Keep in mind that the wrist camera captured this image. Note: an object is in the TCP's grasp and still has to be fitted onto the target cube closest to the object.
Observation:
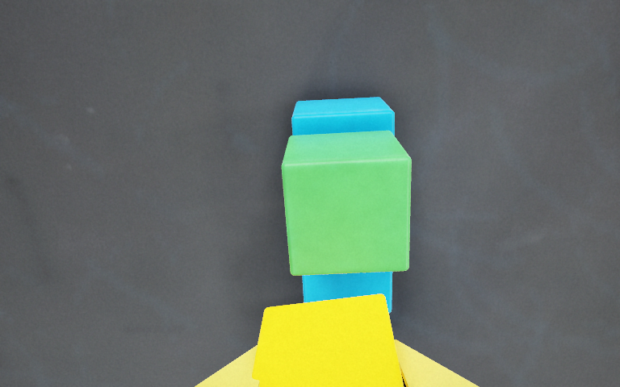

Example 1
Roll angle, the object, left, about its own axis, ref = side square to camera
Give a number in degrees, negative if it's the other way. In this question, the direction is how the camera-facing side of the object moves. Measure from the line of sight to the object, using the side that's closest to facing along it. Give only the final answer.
+8
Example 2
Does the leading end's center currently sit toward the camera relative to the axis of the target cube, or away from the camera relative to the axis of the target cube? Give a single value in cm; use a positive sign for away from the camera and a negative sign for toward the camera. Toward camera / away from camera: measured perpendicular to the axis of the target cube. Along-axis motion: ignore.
-0.09
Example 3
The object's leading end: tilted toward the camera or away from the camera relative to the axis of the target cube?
Toward
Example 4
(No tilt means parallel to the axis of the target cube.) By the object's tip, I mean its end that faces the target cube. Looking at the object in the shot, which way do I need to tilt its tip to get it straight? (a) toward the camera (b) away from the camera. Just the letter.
b
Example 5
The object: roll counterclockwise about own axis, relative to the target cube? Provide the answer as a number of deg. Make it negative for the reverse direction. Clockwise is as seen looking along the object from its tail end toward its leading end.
+7
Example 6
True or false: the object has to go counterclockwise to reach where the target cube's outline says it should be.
False.
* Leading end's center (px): (332, 345)
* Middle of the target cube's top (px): (347, 277)
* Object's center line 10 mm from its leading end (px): (333, 375)
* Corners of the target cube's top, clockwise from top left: (299, 238), (394, 235), (392, 314), (304, 317)
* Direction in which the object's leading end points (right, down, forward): [0.03, -0.40, 0.92]
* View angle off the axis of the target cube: 32 degrees
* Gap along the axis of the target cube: 3.36 cm
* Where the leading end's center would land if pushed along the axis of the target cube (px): (329, 277)
